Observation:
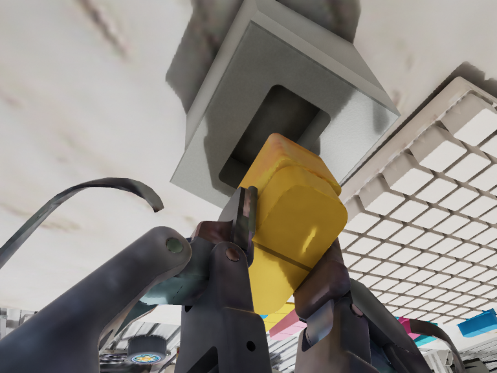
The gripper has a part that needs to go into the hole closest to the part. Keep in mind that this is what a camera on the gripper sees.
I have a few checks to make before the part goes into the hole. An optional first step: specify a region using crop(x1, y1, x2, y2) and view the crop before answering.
crop(120, 50, 420, 350)
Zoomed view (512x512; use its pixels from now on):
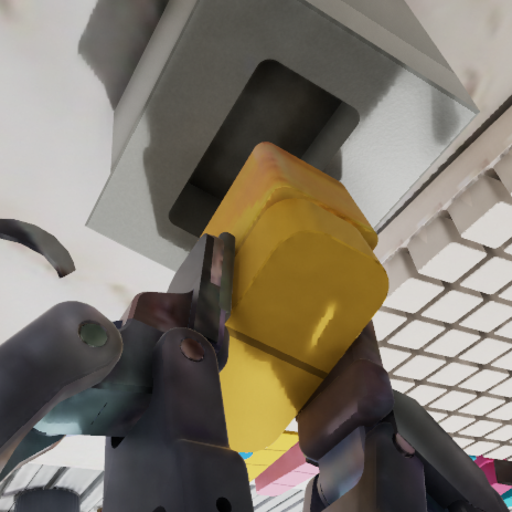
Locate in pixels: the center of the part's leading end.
[251, 247]
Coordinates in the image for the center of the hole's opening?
[256, 171]
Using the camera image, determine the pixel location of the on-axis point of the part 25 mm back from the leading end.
[260, 285]
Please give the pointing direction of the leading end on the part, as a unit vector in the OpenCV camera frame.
[-0.05, -0.40, 0.91]
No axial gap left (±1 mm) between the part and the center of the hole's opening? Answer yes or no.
no
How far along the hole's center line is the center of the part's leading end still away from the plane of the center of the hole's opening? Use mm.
12.7 mm
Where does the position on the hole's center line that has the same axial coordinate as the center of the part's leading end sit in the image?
[253, 191]
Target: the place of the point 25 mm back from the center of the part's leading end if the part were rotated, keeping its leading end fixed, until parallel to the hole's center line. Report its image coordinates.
[244, 298]
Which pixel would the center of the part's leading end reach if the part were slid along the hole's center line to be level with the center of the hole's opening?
[254, 225]
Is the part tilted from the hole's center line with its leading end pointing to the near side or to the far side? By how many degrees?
far side, 11°
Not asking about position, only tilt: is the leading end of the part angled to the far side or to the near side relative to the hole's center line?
far side
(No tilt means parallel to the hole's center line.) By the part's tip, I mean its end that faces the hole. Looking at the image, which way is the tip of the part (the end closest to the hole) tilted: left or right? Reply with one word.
left
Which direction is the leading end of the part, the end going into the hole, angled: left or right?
left
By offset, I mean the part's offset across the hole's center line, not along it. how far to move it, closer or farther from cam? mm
closer, 20.5 mm
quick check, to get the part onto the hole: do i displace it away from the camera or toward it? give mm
toward the camera, 20.5 mm
